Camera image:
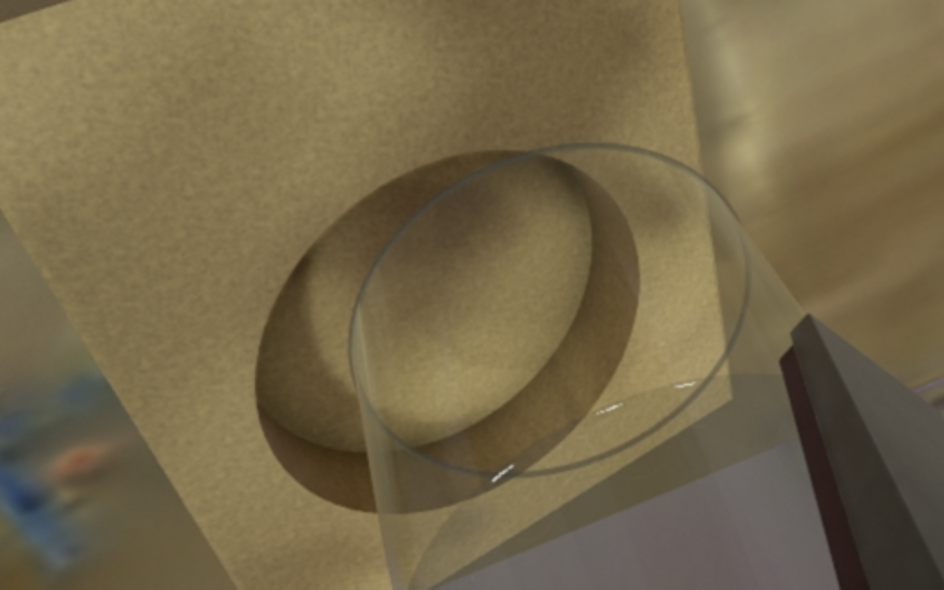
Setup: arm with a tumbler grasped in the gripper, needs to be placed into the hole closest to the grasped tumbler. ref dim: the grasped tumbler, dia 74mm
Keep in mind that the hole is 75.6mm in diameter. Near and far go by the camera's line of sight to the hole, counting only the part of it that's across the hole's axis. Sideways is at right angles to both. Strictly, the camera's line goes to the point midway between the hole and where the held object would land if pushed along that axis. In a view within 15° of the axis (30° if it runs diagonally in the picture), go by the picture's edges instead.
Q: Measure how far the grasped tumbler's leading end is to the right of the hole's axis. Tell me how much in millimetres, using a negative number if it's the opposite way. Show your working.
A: Leading end at (560,324), hole at (468,342)
Gap along the axis ≈ 10.2 mm
Pushed straight in, it lands at (533,296)
Its miss has a component of 79.2 px to the right
Scale that way ≈ 5.46 px/mm
Offset = 79.2 / 5.46 = 14.5 mm
So: 14.5
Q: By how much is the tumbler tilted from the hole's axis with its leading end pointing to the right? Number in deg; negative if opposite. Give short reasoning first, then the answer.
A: Leading end at (560,324)
50 mm back along its center line: (661,565)
If it were straight, that would be at (741,516)
The difference has a component of 93.3 px to the left
At about 7.64 px/mm, that's 93.3 / 7.64 = 12.2 mm
Its tail end leans asin(12.2 / 50) = 14° that way, so its leading end points to the right
So: 14
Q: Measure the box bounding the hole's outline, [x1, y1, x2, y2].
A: [256, 150, 639, 514]
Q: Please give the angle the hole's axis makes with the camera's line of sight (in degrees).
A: 42°
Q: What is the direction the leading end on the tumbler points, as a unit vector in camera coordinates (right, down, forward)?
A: [-0.27, -0.47, 0.84]
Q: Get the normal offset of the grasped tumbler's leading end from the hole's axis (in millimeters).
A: 14.7 mm
